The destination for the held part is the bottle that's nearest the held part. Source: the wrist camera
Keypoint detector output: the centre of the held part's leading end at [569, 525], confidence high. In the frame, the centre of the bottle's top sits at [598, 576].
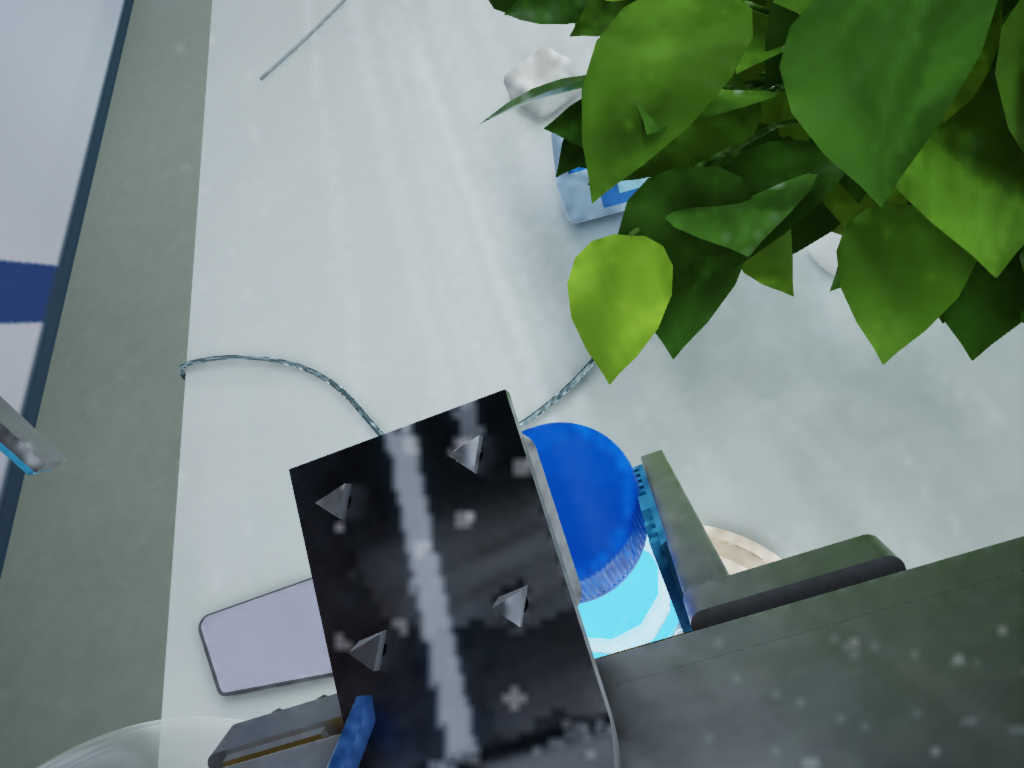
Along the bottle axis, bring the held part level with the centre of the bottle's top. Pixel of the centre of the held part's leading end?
[587, 548]

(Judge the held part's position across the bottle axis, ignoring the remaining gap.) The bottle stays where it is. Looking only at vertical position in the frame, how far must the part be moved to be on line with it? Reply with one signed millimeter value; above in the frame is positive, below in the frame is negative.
-8 mm

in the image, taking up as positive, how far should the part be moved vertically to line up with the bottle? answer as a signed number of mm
-8 mm

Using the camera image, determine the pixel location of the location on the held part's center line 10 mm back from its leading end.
[560, 512]

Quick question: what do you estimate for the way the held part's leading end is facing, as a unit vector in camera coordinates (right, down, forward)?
[0.30, 0.50, 0.81]

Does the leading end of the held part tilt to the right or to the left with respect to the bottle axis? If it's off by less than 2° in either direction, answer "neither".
neither

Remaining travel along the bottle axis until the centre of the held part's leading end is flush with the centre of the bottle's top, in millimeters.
21 mm

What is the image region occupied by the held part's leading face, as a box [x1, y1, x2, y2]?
[495, 453, 648, 605]

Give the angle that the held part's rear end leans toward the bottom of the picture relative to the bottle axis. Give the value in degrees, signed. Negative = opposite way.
0

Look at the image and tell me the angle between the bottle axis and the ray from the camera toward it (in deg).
18

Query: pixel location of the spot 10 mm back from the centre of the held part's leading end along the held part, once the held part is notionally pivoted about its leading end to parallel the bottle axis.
[559, 512]
